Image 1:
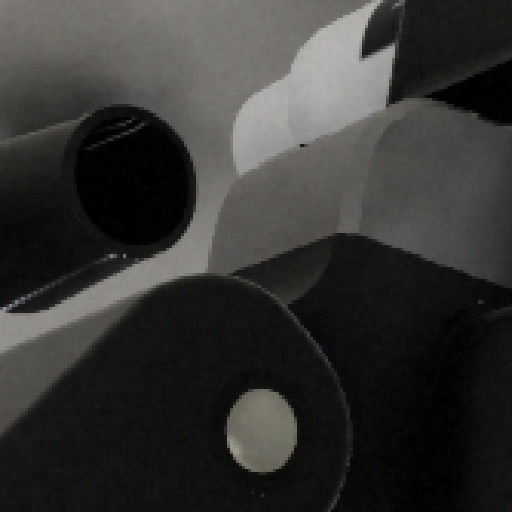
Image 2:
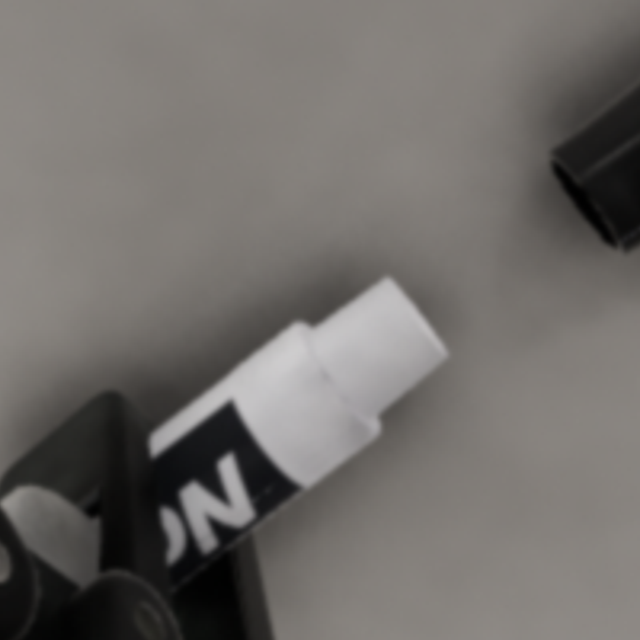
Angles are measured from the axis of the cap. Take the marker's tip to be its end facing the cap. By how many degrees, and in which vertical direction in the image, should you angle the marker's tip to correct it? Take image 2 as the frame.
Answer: 4° down
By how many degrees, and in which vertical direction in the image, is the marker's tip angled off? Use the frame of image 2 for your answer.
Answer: 4° up
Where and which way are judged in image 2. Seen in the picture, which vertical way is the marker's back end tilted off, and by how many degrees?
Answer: Down, 4°
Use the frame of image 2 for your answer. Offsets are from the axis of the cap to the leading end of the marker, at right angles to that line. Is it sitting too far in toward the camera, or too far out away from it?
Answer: Too far in toward the camera
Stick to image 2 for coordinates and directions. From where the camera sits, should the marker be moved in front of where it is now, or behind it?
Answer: behind
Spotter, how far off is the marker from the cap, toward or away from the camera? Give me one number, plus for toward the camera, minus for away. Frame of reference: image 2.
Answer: +2.9 mm
